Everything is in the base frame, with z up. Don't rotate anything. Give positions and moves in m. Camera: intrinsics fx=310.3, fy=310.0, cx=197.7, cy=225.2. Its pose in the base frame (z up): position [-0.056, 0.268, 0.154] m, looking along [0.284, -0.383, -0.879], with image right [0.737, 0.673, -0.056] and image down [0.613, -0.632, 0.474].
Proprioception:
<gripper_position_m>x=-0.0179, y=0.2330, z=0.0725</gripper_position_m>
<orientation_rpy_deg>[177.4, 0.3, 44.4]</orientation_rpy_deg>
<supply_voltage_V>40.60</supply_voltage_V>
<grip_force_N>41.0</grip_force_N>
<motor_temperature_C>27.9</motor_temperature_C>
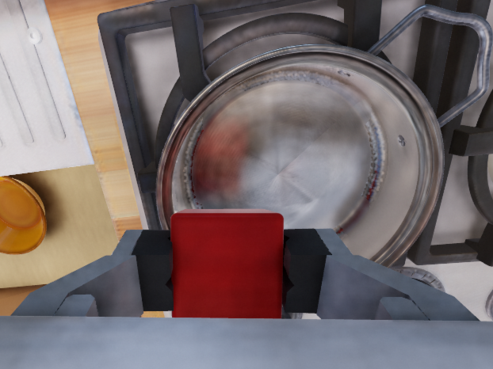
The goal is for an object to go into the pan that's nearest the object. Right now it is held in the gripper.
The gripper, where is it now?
x=-0.0179, y=0.2330, z=0.0725
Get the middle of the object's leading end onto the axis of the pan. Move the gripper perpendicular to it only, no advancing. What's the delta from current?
x=0.0080, y=0.0269, z=0.0000
